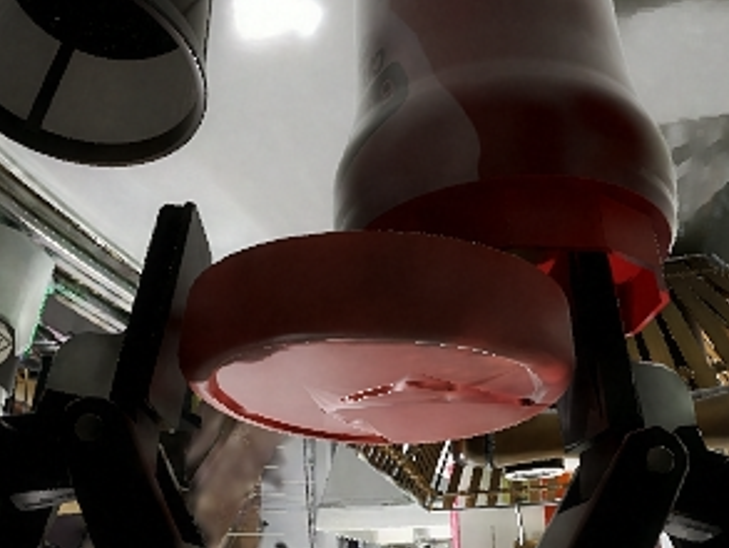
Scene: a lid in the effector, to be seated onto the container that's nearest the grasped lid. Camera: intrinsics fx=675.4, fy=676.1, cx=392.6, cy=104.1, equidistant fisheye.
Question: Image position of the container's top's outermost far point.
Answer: (505, 369)
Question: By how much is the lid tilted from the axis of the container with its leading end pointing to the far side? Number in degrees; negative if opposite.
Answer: 1.2
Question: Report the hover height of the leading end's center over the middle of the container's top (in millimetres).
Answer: 4.0
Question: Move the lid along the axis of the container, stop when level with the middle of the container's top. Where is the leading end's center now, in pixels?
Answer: (377, 306)
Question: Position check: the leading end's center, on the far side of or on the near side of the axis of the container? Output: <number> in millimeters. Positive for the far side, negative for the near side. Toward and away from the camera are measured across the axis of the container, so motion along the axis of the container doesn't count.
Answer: -8.9
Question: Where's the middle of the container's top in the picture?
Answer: (514, 320)
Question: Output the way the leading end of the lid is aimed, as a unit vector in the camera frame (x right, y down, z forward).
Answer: [0.01, -0.74, 0.67]
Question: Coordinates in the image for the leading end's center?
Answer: (377, 327)
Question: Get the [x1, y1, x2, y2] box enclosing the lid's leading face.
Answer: [187, 228, 567, 386]
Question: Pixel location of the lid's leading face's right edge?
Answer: (566, 317)
